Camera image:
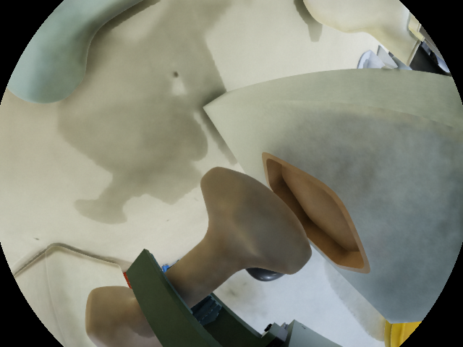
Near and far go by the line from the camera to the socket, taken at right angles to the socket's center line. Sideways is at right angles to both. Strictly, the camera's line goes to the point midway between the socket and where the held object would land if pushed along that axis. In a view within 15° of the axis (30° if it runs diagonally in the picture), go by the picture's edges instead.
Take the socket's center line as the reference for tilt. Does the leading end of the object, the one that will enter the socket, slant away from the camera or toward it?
away
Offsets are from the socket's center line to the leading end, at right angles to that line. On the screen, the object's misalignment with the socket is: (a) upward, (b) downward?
(a) upward
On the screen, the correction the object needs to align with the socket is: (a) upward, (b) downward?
(b) downward
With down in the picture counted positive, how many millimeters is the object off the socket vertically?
-20.8 mm
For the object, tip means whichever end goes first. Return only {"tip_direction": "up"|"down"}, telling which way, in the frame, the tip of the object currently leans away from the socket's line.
{"tip_direction": "up"}
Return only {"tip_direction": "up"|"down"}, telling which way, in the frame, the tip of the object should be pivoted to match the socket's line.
{"tip_direction": "down"}
